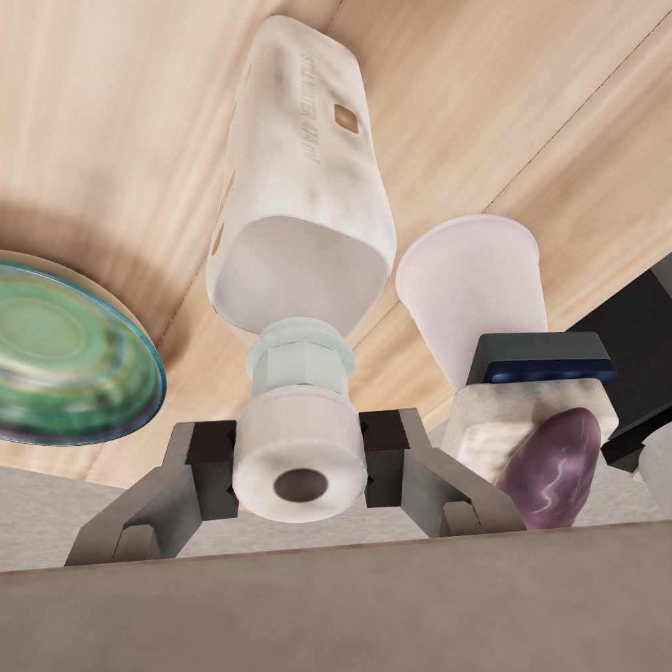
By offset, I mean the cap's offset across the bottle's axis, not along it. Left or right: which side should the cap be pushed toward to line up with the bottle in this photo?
right
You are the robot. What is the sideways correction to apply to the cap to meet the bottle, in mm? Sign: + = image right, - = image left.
+0.7 mm
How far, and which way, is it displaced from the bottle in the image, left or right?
0.7 mm left
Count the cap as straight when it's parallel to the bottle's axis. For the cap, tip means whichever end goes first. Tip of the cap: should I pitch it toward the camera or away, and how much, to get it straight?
Toward, 10°
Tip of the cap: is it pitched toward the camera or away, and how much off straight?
Away, 10°
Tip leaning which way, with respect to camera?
Away from the camera.
